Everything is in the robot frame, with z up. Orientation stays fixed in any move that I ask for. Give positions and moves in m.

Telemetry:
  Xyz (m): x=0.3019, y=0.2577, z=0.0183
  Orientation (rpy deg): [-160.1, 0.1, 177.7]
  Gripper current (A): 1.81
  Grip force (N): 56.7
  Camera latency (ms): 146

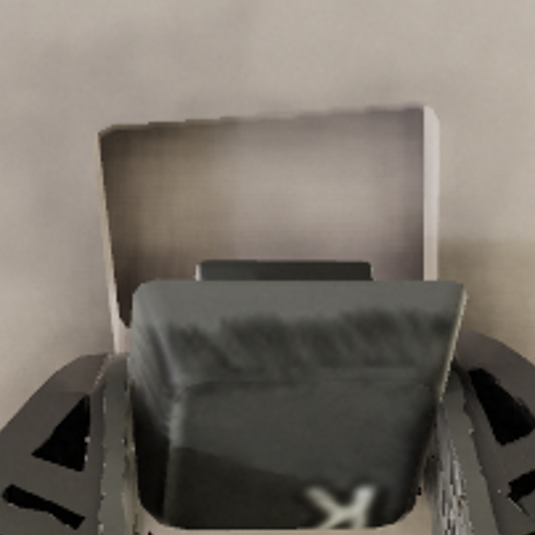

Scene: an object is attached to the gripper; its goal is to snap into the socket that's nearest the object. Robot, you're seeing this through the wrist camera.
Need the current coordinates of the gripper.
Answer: x=0.3019, y=0.2577, z=0.0183
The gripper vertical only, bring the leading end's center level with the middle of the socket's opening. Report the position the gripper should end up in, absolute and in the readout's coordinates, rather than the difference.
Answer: x=0.3019, y=0.2577, z=0.0146
